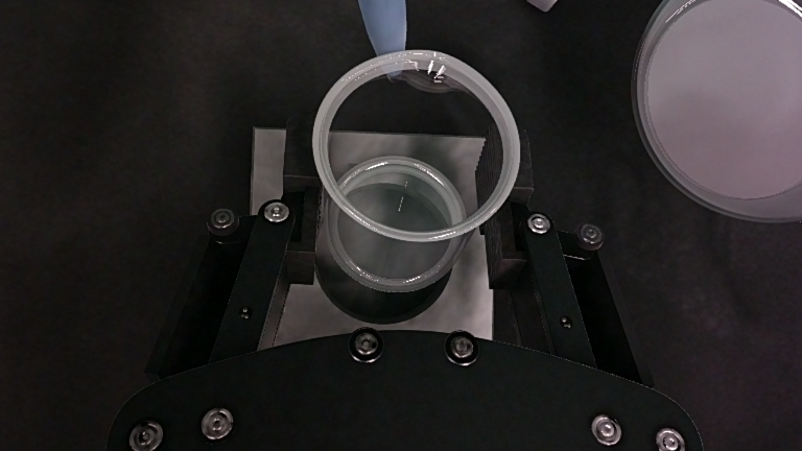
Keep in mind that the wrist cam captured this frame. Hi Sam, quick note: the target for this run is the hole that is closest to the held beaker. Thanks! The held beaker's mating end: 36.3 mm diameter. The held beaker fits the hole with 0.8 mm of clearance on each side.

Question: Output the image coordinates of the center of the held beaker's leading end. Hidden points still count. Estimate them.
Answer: [395, 224]
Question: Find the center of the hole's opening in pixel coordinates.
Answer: [383, 253]
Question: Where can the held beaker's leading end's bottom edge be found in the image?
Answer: [397, 293]
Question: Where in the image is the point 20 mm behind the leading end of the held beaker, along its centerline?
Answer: [403, 195]
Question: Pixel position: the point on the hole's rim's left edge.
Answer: [312, 253]
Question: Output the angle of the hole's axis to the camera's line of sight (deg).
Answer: 3.0
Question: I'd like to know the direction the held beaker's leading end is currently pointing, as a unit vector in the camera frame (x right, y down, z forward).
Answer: [-0.10, 0.33, 0.94]
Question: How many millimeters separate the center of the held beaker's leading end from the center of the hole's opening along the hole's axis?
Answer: Unclear from nearly end-on: roughly 0 to 13 mm. A look from the side would help.
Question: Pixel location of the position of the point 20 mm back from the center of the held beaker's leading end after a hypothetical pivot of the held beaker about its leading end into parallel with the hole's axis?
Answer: [401, 221]
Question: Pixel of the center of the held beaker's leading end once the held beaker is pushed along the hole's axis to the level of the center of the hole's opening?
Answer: [393, 226]
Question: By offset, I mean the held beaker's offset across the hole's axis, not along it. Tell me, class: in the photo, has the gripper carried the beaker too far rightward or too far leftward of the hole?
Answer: It has carried it too far rightward.
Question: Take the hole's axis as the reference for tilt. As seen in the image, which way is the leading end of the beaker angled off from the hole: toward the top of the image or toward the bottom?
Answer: bottom
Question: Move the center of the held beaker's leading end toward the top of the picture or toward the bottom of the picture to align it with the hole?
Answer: Down
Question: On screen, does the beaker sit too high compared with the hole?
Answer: Yes
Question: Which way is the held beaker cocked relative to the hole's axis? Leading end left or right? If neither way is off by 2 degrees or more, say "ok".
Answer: ok
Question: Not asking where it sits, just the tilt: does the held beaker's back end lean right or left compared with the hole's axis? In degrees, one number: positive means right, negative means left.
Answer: +1.4
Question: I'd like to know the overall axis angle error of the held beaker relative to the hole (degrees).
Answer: 17.0
